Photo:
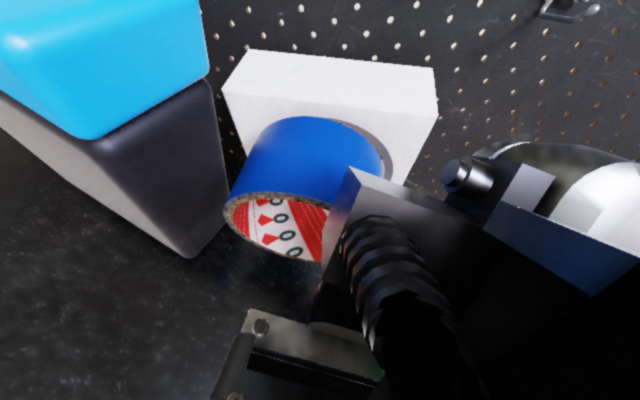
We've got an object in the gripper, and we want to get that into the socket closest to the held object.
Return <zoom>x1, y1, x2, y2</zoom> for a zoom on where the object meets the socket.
<zoom>170, 10, 460, 300</zoom>
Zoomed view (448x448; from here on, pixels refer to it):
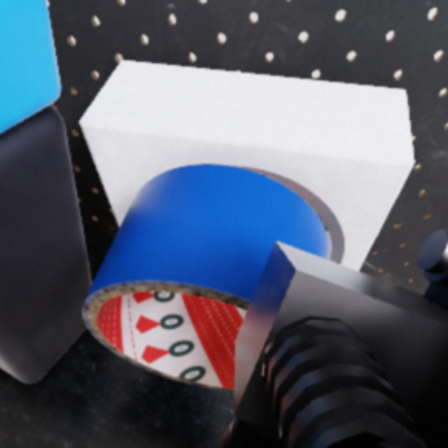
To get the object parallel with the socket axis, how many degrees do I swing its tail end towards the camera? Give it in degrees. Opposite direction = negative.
-1
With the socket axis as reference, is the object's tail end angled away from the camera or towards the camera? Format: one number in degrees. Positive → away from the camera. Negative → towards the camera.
-1
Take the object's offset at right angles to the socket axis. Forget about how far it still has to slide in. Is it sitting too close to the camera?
Yes
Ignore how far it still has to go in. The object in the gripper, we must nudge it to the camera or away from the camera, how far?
Away from the camera, 19 mm.
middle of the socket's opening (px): (242,247)
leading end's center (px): (226,247)
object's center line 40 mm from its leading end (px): (205,330)
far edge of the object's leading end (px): (216,297)
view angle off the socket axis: 51 degrees
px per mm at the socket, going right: 2.0
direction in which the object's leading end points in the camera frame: [0.19, -0.83, 0.53]
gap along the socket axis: 17 mm
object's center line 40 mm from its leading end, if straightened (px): (205,331)
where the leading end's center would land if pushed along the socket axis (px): (234,217)
